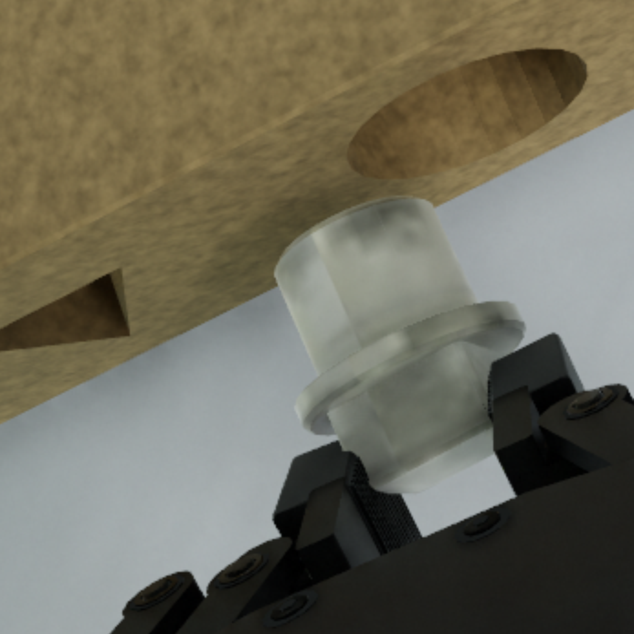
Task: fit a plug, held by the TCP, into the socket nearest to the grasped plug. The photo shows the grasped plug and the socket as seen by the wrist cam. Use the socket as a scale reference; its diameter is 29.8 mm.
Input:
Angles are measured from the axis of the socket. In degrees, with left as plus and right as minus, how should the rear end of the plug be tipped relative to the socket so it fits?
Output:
+3°

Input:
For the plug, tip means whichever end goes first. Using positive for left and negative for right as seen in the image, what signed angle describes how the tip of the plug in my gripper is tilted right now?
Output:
3°

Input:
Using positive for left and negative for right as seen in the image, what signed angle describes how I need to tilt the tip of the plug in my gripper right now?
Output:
-3°

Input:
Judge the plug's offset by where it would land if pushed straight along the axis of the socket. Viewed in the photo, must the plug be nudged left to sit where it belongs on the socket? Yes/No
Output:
No
